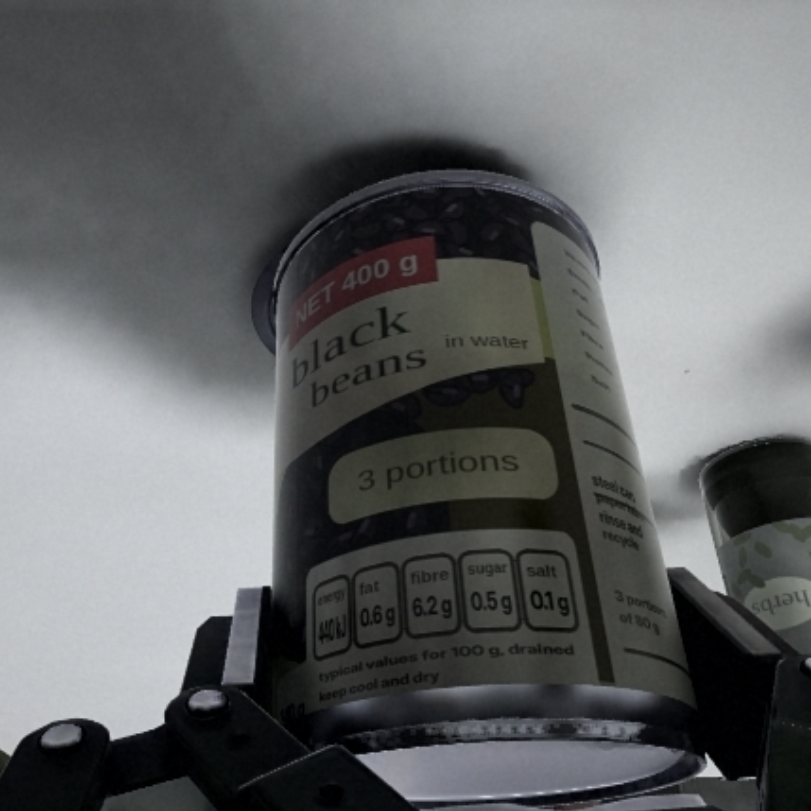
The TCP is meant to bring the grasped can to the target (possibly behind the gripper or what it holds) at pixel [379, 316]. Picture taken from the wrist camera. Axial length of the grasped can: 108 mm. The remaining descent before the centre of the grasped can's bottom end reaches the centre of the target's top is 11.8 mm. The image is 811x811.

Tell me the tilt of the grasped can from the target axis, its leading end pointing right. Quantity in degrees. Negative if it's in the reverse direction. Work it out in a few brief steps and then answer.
Leading end at (433, 298)
50 mm back along its center line: (452, 486)
If it were straight, that would be at (451, 487)
The difference has a component of 0.9 px right
At about 4.93 px/mm, that's 0.9 / 4.93 = 0.2 mm
Its rear end leans asin(0.2 / 50) = 0° that way
Final answer: 0

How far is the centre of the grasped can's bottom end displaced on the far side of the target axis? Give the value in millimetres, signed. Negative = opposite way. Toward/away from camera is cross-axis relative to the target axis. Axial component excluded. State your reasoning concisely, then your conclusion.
Leading end at (433, 298), target at (379, 316)
Gap along the axis ≈ 11.8 mm
Pushed straight on, it lands at (429, 260)
Its miss has a component of 50.4 px closer to the camera
Scale that way ≈ 2.7 px/mm
Offset = 50.4 / 2.7 = 18.7 mm
Final answer: -18.7

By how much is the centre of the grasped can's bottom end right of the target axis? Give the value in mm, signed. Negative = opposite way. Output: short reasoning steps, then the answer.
Leading end at (433, 298), target at (379, 316)
Gap along the axis ≈ 11.8 mm
Pushed straight on, it lands at (429, 260)
Its miss has a component of 53.6 px right
Scale that way ≈ 4.0 px/mm
Offset = 53.6 / 4.0 = 13.4 mm
Final answer: +13.4

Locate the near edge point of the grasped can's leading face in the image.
(429, 169)

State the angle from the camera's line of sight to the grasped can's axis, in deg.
49

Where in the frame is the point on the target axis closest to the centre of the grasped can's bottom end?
(381, 352)
